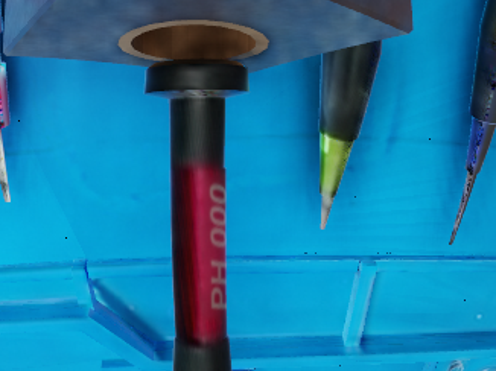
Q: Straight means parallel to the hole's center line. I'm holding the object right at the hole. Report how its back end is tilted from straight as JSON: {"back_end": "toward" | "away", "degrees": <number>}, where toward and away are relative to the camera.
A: {"back_end": "away", "degrees": 9}
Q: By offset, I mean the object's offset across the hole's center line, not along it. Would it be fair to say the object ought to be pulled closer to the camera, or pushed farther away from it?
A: pulled
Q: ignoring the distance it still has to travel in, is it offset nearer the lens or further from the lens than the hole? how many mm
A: further from the lens, 4 mm
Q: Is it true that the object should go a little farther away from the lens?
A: No
